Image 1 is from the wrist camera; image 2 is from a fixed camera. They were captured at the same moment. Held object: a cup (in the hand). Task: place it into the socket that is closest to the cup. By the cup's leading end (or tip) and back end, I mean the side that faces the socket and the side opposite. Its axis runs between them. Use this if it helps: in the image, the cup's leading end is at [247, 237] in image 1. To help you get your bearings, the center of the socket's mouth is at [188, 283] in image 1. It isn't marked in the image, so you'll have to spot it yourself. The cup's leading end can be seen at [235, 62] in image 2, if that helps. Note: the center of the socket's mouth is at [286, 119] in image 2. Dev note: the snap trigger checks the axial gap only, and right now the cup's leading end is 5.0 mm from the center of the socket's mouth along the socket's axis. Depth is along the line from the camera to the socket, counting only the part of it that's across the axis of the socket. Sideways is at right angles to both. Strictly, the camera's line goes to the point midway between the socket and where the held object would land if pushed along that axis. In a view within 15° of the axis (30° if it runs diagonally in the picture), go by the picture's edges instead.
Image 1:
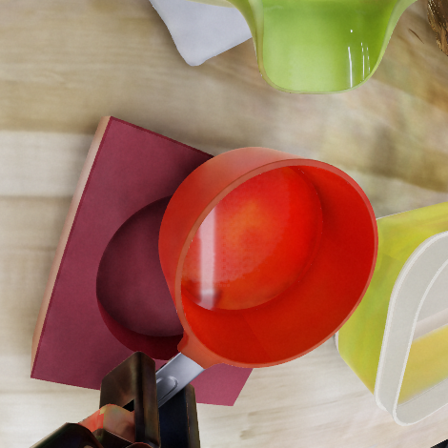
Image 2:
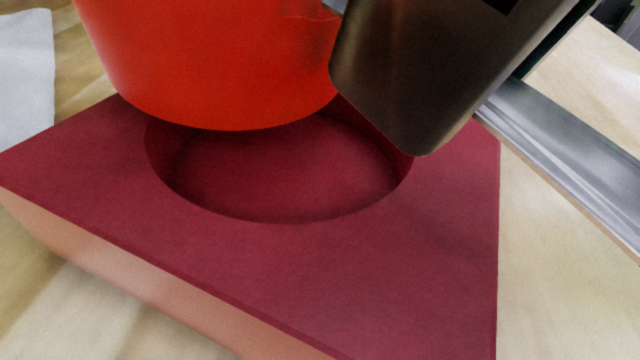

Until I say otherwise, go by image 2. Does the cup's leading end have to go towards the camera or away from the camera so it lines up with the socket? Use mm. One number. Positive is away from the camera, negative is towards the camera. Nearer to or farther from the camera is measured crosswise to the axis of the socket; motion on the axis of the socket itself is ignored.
-25
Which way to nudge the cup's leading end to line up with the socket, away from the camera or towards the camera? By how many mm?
25 mm towards
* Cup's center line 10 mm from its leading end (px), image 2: [232, 30]
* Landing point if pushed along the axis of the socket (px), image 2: [236, 76]
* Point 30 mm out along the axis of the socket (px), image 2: [287, 2]
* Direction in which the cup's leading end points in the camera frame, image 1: [-0.24, -0.42, 0.87]
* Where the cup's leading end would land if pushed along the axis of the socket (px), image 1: [242, 233]
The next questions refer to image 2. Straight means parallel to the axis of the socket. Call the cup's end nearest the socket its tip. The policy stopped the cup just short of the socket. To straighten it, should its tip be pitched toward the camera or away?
Its tip should be pitched toward the camera.
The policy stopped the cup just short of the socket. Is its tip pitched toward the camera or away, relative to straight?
Its tip is pitched away from the camera.
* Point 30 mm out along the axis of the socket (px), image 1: [216, 319]
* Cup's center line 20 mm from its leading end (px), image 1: [269, 257]
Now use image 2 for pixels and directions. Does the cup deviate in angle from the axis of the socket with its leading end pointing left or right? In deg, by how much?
2° left
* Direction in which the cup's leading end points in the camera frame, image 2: [-0.13, 0.66, 0.74]
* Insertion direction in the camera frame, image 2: [-0.08, 0.70, 0.71]
